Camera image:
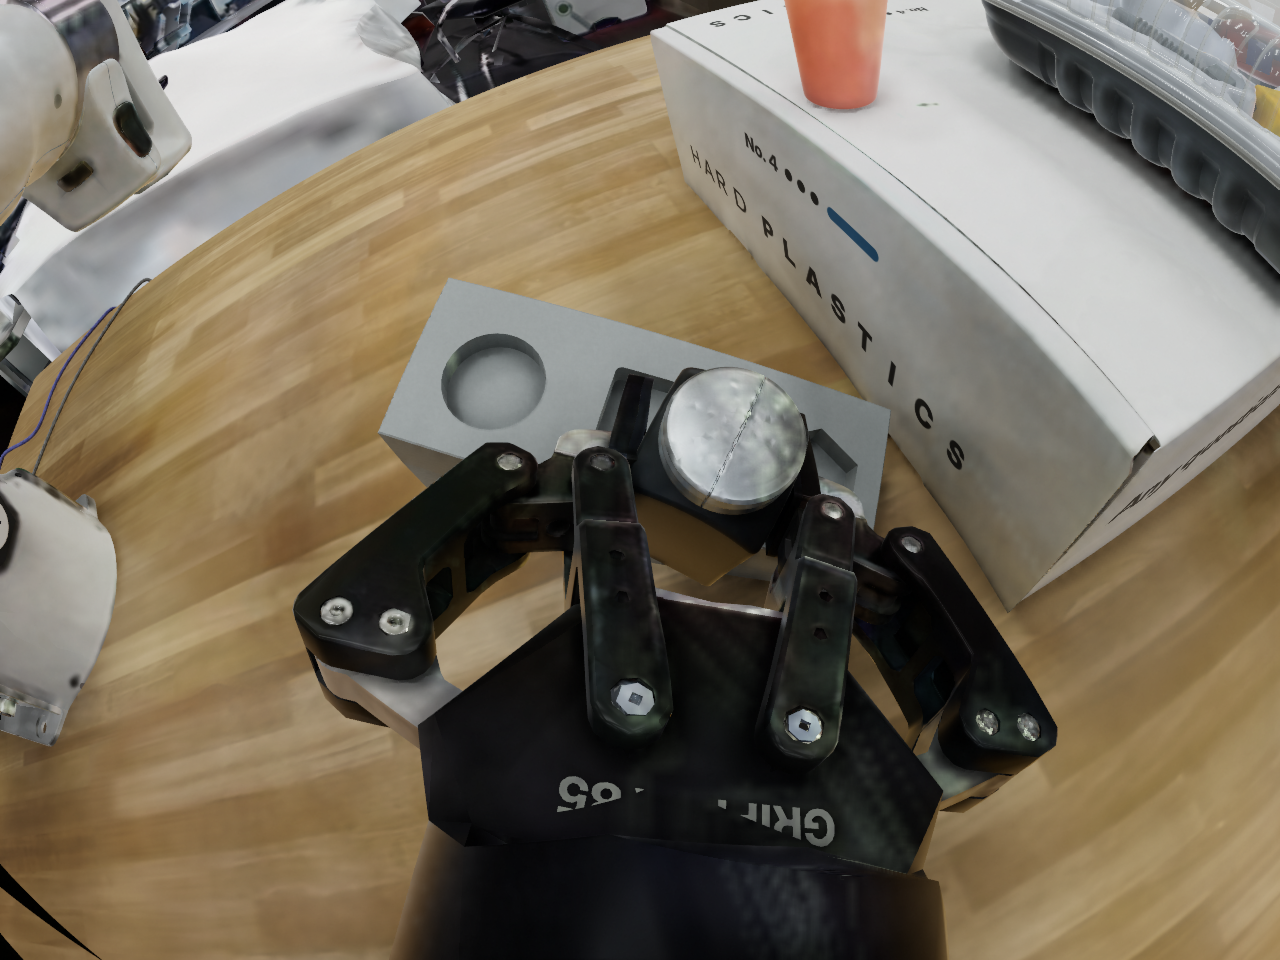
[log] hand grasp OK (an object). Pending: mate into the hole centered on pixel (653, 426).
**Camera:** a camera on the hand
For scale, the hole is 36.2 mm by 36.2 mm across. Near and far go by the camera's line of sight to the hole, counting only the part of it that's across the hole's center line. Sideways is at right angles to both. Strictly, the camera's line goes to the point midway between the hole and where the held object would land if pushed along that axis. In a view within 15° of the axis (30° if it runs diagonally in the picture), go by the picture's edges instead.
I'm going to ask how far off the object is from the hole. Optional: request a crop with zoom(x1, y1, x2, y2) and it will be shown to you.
zoom(450, 390, 920, 860)
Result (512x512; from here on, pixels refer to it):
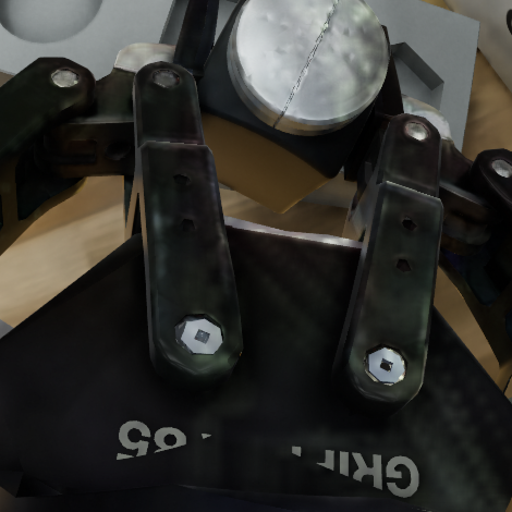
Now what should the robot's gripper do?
Twist the object 11° anticlockwise, as seen from its tail end. Move the object 20 mm to the left and 25 mm away from the viewer. Then guide it straight in.
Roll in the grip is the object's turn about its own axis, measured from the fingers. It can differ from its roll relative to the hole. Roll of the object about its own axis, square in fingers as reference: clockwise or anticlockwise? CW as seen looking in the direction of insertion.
Clockwise
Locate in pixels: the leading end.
(253, 133)
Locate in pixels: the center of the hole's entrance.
(222, 40)
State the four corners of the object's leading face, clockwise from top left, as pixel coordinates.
(224, 53), (333, 108), (282, 216), (168, 158)
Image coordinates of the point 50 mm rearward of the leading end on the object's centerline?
(289, 75)
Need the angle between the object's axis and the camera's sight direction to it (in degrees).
17°
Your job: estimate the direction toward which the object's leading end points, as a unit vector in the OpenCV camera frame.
[-0.09, 0.29, 0.95]
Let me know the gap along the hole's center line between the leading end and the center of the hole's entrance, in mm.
9 mm
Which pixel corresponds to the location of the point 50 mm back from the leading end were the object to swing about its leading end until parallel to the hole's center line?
(291, 79)
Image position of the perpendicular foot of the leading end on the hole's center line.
(225, 29)
